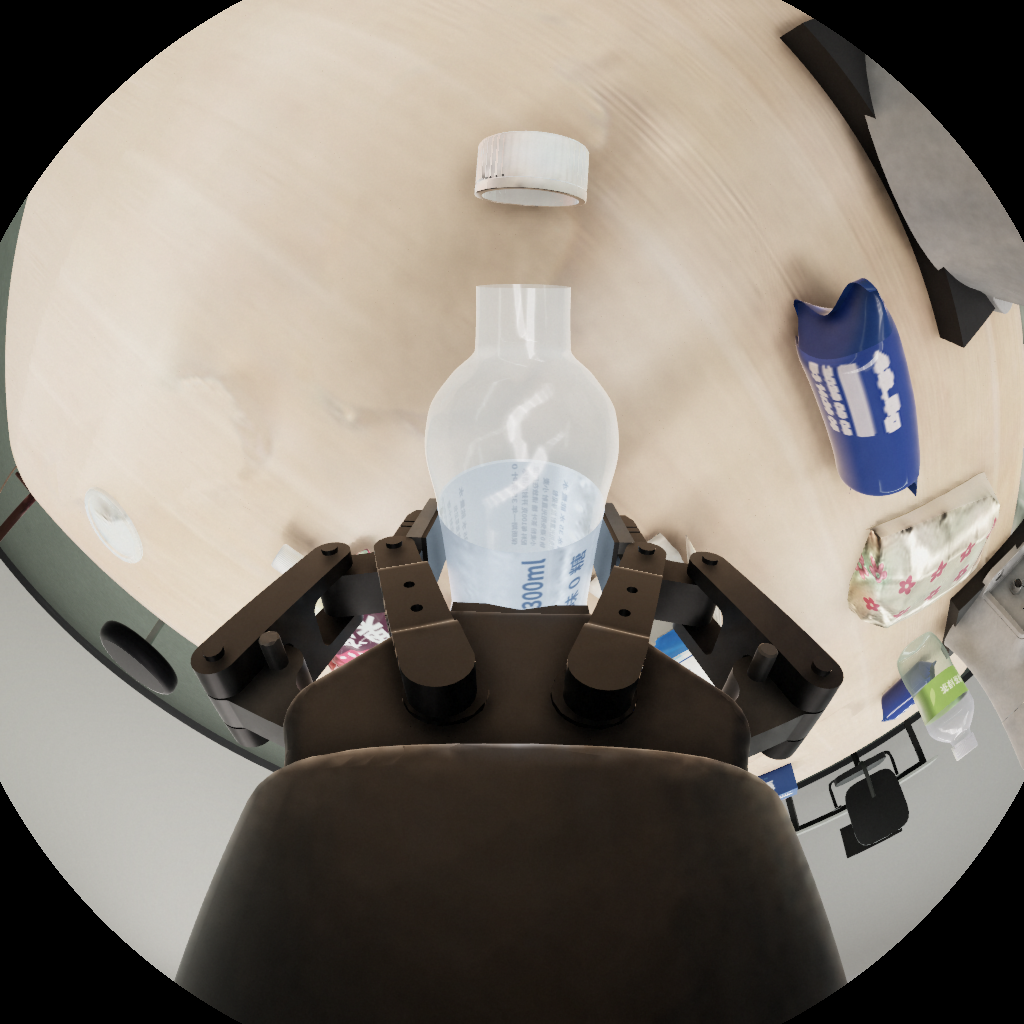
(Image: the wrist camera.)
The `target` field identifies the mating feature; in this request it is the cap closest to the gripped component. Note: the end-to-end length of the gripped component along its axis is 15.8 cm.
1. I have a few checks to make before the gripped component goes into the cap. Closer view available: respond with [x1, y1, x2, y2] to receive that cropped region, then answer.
[320, 60, 890, 630]
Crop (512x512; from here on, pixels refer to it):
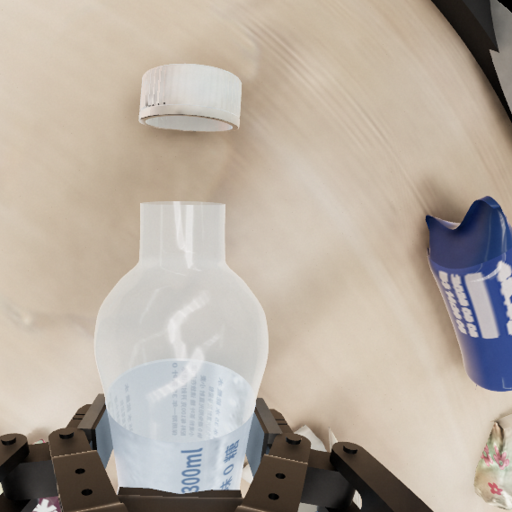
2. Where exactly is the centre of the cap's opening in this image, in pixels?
(189, 123)
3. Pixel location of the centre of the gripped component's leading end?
(182, 202)
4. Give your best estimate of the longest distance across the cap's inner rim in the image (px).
87
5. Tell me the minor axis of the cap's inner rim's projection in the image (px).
14
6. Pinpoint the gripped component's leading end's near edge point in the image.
(182, 204)
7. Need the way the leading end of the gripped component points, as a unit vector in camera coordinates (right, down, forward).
[0.00, -0.82, -0.57]
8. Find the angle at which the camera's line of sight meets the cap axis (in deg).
80
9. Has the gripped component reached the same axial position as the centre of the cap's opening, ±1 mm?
No
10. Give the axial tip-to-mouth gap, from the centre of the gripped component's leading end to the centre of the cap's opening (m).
0.0269
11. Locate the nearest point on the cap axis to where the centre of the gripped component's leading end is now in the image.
(183, 201)
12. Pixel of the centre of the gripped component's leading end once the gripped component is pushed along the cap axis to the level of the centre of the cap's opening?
(188, 118)
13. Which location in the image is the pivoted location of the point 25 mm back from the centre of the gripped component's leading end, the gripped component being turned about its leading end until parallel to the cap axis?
(177, 279)
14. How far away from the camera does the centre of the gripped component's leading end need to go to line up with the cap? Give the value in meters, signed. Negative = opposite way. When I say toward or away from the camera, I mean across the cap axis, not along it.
0.0089
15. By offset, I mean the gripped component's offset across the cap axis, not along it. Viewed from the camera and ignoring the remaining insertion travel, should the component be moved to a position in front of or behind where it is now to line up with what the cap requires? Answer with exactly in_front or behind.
behind
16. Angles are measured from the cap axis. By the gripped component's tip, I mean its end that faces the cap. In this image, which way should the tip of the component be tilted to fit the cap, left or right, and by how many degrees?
Right, 3 degrees
